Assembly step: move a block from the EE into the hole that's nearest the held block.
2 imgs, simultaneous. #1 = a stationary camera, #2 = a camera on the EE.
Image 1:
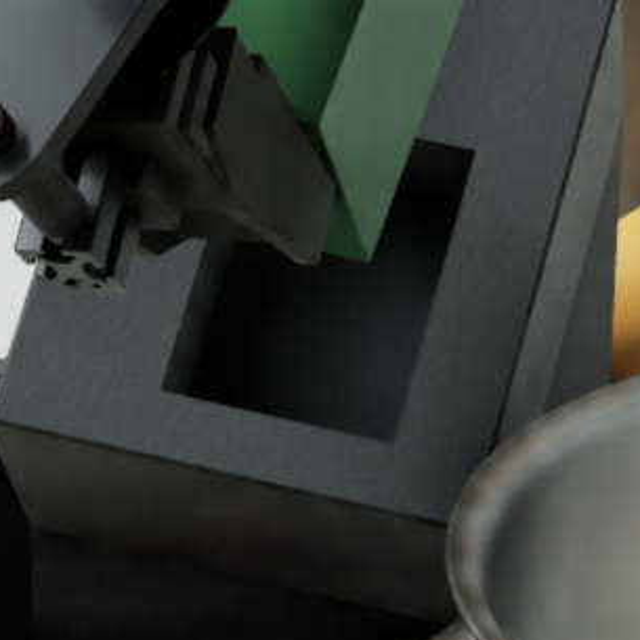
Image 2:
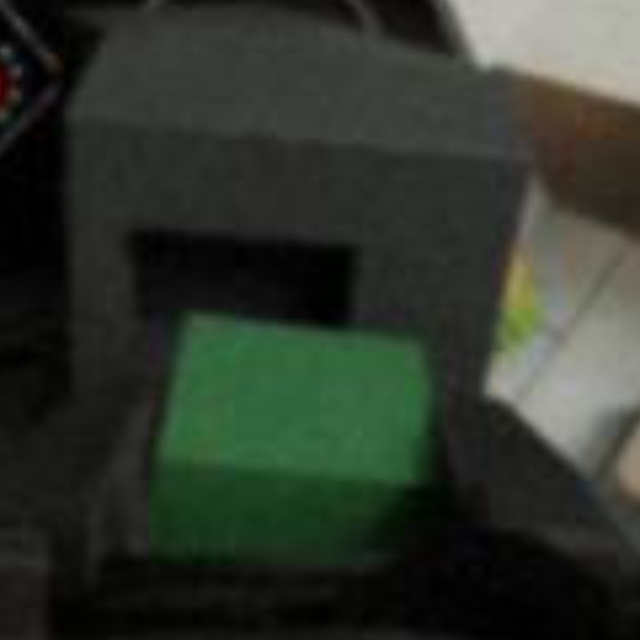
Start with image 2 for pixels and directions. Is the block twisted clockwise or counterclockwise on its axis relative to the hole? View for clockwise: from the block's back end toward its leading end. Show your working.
Across its leading end, its midline runs from [178, 382] to [405, 409]
Matched to the hole, that would run from [177, 388] to [406, 403]
So it's rolled about 3° clockwise
Final answer: clockwise
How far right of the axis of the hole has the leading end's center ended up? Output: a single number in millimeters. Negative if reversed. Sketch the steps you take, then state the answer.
Leading end at [293, 396], hole at [237, 309]
Gap along the axis ≈ 25.3 mm
Pushed straight in, it lands at [297, 309]
Its miss has a component of 60.0 px right
Scale that way ≈ 5.47 px/mm
Offset = 60.0 / 5.47 = 11.0 mm
Final answer: 11.0
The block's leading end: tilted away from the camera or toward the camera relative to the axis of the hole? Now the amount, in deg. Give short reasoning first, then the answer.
If it were straight, the block would be seen about 39° from end-on
It's seen about 33° from end-on
Its back end leans 39 - 33 = 6° toward the camera, so its leading end points away from the camera
Final answer: away, 6 degrees
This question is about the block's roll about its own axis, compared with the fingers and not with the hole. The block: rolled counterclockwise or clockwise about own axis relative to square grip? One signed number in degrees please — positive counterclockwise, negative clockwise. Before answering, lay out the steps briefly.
Across its leading end, its midline runs from [178, 382] to [405, 409]
Square in the fingers, that would run from [177, 394] to [407, 398]
So it's rolled about 7° clockwise
Final answer: -7
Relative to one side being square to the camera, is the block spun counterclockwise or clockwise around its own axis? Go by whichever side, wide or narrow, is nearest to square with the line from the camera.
clockwise
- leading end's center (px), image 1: [318, 107]
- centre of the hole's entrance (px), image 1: [319, 269]
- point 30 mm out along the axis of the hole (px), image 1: [300, 171]
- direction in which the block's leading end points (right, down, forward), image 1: [0.19, 0.39, 0.90]
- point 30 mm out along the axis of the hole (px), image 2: [223, 415]
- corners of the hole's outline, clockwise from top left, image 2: [120, 226], [360, 246], [342, 383], [119, 368]
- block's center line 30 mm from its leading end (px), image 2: [290, 517]
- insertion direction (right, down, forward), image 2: [-0.07, -0.49, 0.87]
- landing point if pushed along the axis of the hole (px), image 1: [333, 192]
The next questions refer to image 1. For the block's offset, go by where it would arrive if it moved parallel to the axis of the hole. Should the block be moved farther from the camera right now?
No
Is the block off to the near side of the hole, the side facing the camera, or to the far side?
far
